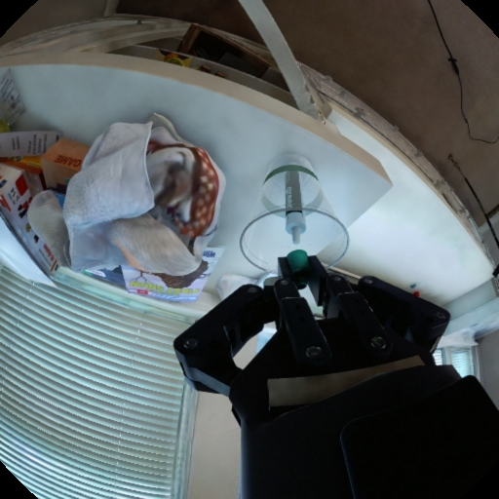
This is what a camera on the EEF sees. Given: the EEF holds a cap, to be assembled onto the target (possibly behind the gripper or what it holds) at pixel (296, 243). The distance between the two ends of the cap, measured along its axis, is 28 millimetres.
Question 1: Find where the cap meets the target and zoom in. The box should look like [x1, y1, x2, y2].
[240, 210, 340, 310]
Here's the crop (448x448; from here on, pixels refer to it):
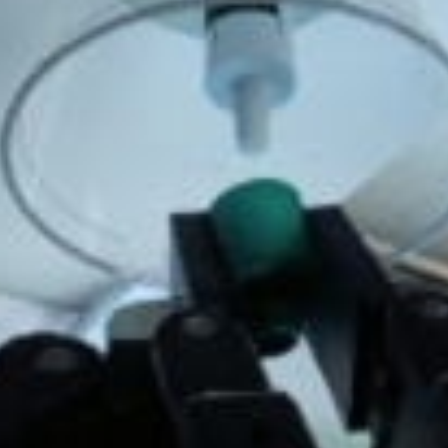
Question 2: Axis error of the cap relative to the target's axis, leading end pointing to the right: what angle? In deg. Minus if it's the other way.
-5
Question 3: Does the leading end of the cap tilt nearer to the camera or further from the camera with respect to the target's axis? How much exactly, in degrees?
6° further
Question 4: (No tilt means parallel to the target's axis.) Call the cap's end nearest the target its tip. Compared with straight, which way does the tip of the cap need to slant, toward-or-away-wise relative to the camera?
Toward the camera
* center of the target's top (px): (253, 152)
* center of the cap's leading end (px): (253, 209)
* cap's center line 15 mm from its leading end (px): (262, 279)
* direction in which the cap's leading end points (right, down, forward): [0.03, -0.74, 0.67]
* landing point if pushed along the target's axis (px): (251, 150)
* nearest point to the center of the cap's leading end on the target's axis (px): (255, 211)
